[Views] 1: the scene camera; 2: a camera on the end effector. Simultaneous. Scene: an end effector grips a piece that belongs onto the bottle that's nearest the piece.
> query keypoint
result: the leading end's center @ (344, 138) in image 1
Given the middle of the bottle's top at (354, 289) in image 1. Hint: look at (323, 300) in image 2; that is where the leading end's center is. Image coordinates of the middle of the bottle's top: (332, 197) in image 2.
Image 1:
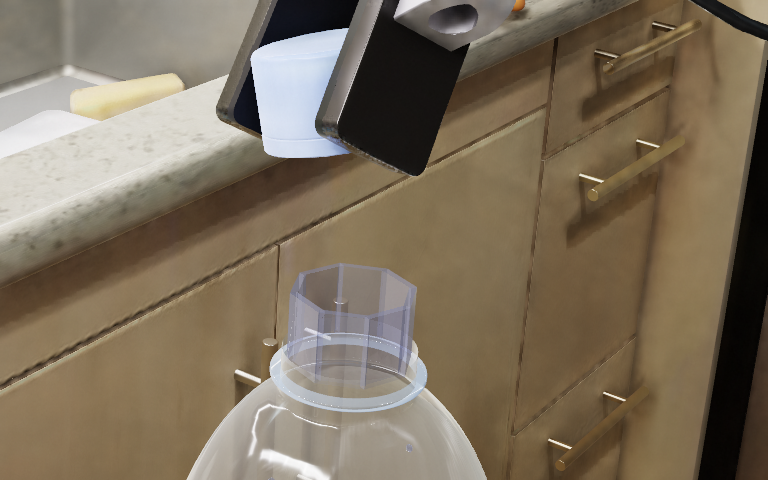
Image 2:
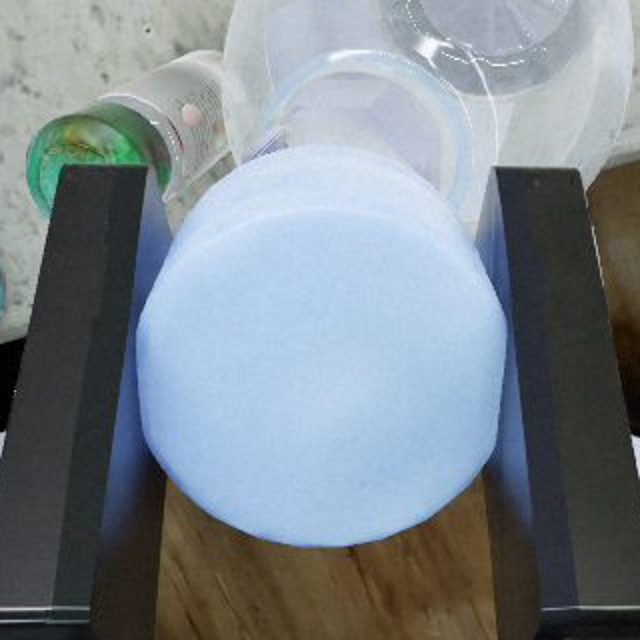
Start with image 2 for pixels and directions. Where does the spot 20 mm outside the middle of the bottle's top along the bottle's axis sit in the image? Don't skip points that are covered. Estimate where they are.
(286, 260)
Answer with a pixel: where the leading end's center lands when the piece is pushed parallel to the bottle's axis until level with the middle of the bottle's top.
(381, 200)
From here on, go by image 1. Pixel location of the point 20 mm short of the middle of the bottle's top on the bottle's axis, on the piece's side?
(360, 192)
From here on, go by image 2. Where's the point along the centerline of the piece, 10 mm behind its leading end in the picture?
(323, 342)
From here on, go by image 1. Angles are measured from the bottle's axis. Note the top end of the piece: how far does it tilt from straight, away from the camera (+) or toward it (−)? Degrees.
9°
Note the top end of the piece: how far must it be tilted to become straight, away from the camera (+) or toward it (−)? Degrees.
-9°
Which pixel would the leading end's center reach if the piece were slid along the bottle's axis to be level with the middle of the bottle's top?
(335, 277)
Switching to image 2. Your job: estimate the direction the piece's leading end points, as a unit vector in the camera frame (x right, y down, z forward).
[-0.02, -0.29, 0.96]
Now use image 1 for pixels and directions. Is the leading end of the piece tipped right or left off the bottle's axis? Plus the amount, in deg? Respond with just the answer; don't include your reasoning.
12° right
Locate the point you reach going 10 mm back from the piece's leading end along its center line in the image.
(335, 85)
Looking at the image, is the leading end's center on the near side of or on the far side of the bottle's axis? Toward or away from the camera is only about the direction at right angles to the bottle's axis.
far side
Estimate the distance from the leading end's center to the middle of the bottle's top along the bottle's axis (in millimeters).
28.7
